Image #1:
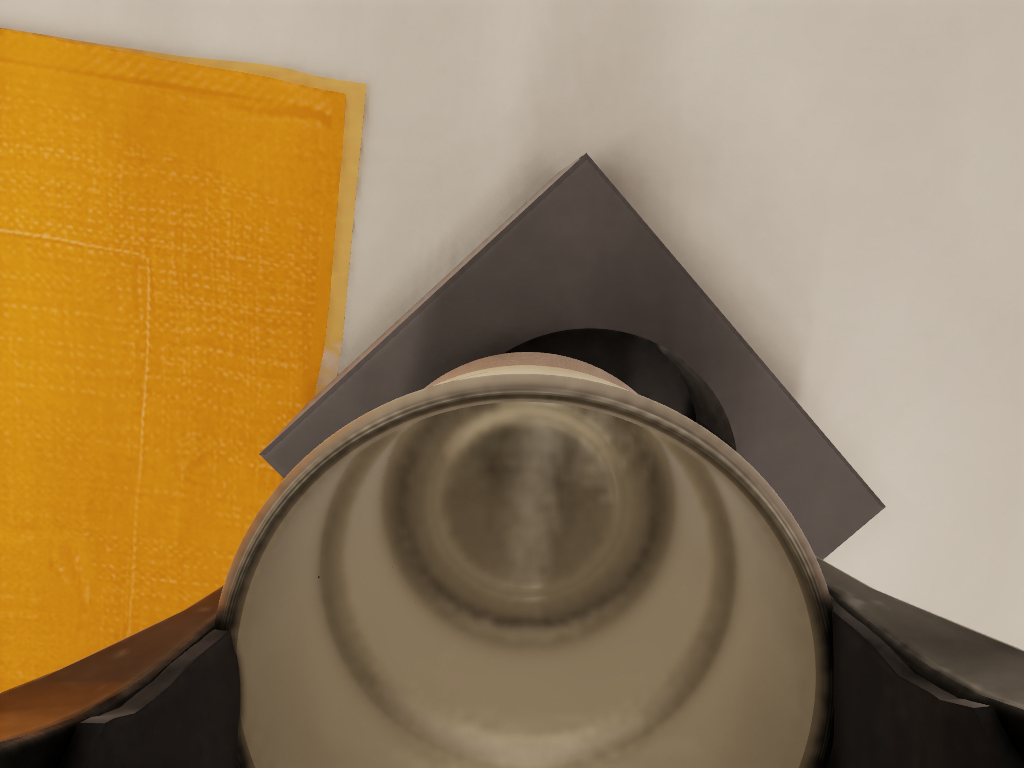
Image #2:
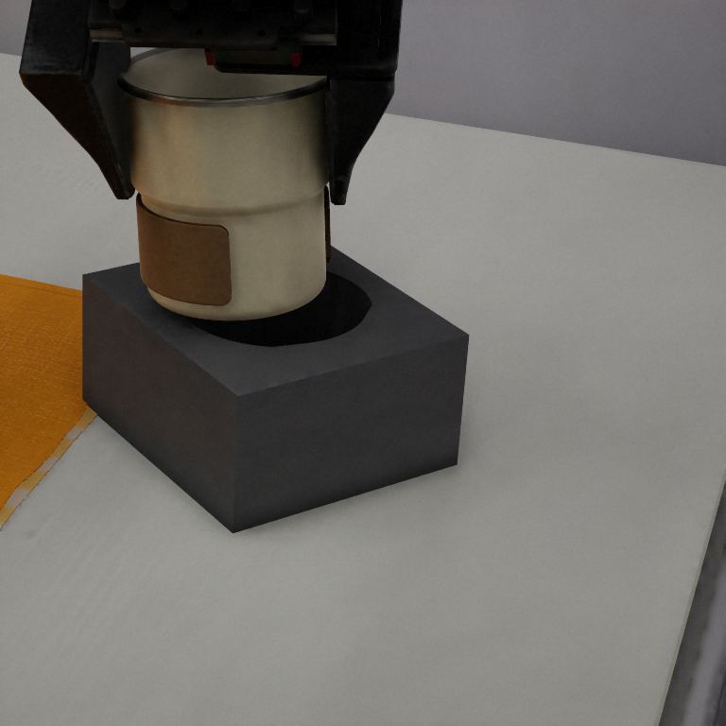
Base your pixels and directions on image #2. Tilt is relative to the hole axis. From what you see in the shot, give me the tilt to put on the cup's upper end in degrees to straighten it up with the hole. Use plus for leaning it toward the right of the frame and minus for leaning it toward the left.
4.2°
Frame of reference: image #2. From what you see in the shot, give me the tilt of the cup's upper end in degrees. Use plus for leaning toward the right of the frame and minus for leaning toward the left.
-4.2°
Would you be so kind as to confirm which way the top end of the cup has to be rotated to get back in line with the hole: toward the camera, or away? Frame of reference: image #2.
Toward
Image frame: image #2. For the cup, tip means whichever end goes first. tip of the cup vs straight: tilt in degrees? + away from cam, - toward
-3.1°
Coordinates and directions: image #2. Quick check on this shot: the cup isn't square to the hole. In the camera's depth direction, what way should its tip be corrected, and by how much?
Away from the camera, 3.1°
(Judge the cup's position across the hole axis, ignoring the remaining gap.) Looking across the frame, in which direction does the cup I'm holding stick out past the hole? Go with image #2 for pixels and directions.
To the left.
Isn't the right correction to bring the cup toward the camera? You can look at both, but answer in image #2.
No
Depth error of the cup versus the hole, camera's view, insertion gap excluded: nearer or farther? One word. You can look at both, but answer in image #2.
nearer
